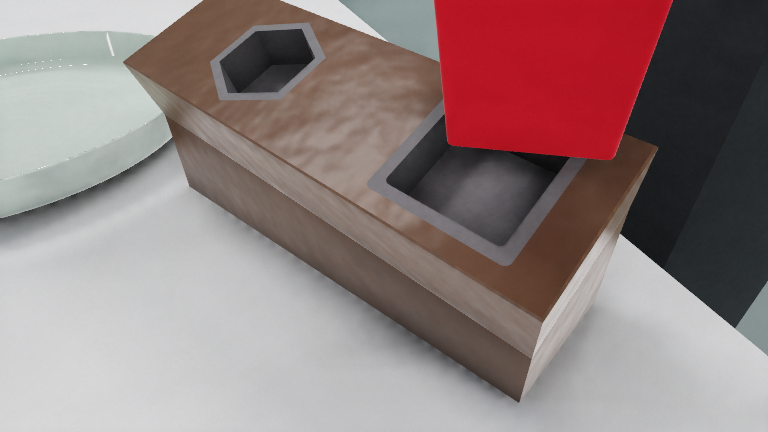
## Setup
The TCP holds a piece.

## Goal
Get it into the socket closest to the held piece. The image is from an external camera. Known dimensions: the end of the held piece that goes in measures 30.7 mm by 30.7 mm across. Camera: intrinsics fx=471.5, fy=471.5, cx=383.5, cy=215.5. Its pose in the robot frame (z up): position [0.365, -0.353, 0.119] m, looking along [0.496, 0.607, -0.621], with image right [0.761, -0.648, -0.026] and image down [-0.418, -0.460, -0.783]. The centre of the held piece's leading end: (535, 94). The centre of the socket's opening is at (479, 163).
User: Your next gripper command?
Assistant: Turn the piece 24° clockwise, as seen from its back end. Move the piece 10.8 mm left and 7.2 mm to the near side. Then slide it straight in.
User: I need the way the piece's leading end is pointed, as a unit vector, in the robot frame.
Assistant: [0.33, 0.15, -0.93]
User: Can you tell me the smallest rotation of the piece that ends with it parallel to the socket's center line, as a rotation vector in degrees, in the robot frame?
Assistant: [0, 0, 0]
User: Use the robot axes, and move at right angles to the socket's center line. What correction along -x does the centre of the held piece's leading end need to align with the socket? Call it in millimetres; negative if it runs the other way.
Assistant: 11.7
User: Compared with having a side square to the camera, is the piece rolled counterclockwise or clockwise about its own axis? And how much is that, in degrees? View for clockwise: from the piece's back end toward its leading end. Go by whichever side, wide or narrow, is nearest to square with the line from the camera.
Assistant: clockwise, 1°
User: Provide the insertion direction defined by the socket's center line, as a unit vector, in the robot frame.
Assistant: [0.33, 0.15, -0.93]
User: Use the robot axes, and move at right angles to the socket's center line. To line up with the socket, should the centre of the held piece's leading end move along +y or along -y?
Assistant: +y
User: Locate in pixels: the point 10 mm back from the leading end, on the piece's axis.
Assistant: (540, 55)
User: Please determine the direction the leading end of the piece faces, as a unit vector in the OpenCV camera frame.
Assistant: [0.18, 0.52, 0.83]
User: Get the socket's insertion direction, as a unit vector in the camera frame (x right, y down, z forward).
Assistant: [0.18, 0.52, 0.83]
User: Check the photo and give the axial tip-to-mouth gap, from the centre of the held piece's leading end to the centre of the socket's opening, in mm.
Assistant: 13.8 mm
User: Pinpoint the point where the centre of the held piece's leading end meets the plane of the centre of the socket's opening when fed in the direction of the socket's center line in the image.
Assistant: (529, 139)
